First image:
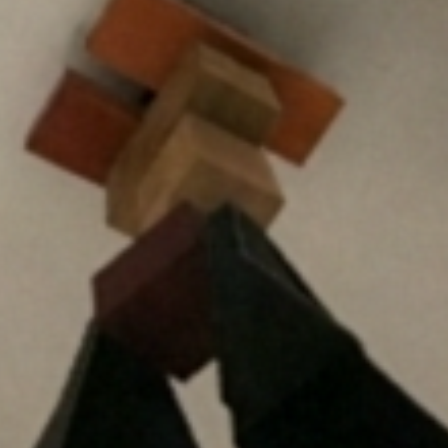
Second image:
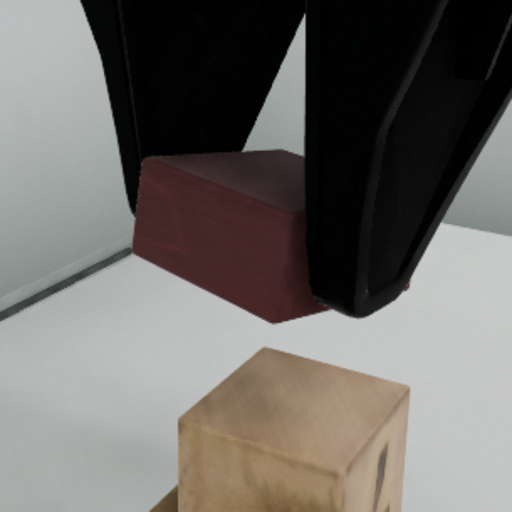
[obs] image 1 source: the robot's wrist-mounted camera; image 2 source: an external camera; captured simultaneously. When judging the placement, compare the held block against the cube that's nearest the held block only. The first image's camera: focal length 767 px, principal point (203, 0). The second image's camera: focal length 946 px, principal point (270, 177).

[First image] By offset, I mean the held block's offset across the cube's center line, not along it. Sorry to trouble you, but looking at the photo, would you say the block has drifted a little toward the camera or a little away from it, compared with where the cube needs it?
toward
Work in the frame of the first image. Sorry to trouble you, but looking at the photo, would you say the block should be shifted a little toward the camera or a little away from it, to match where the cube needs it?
away
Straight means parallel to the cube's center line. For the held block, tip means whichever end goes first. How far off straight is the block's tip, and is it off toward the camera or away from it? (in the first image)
8.2°, toward the camera
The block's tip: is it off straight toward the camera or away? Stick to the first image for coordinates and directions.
Toward, by 8.2°.
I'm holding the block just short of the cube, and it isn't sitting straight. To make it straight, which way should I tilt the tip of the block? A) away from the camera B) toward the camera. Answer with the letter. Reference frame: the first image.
A
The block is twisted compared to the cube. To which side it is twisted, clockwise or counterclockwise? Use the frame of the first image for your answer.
Clockwise
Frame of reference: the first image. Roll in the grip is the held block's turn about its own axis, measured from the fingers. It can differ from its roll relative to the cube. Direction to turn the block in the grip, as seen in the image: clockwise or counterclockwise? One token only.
counterclockwise
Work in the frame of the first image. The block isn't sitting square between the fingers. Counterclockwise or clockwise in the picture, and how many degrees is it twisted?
Clockwise, 2.4°
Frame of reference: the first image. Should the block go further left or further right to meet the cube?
right
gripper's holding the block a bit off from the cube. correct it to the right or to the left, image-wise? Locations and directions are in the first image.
to the right
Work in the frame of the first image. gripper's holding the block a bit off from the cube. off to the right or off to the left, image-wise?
to the left
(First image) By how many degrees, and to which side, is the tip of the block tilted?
2.0° to the left
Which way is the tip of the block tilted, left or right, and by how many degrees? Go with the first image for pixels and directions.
Left, 2.0 degrees
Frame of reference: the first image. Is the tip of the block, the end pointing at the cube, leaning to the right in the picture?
No
